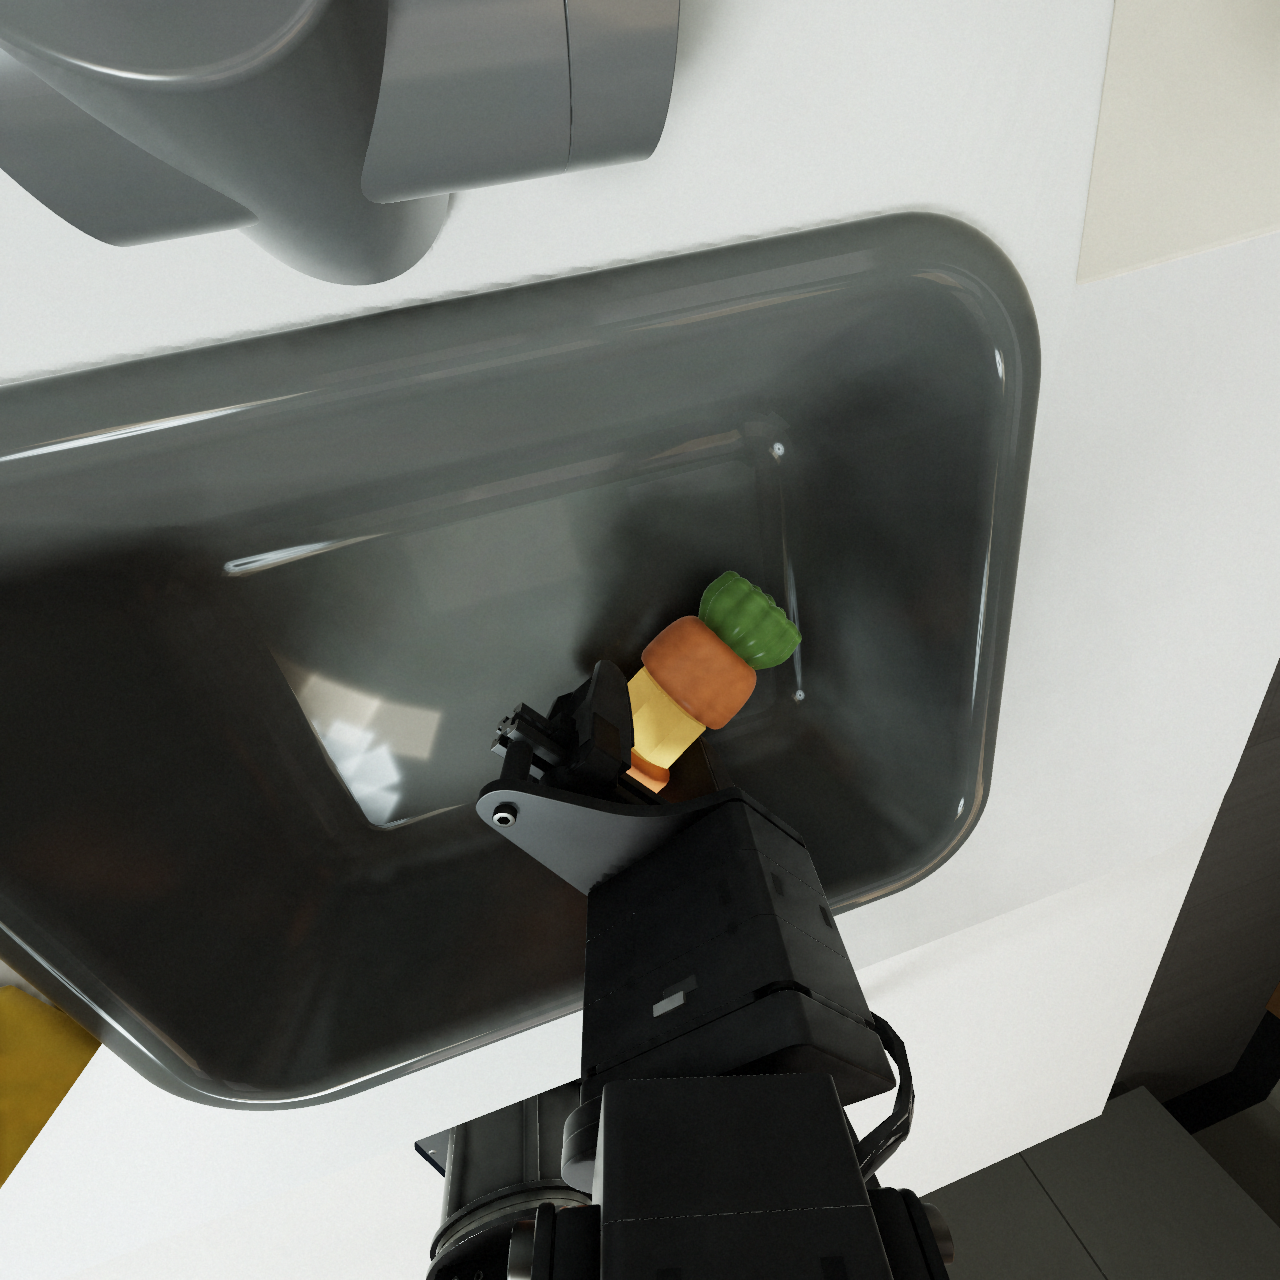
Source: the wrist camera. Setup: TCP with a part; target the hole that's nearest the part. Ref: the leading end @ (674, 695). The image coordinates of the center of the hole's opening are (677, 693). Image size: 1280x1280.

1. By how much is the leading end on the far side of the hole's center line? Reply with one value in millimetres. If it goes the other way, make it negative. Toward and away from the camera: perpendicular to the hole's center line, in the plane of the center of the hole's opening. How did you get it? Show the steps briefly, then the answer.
Leading end at (674, 695), hole at (677, 693)
Gap along the axis ≈ 1.7 mm
Pushed straight in, it lands at (678, 691)
Its miss has a component of 1.0 px further from the camera
Scale that way ≈ 0.47 px/mm
Offset = 1.0 / 0.47 = 2.1 mm
So: 2.1
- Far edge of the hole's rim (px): (682, 688)
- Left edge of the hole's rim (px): (644, 661)
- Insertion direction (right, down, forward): [0.67, -0.73, -0.13]
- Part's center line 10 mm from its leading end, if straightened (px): (654, 716)
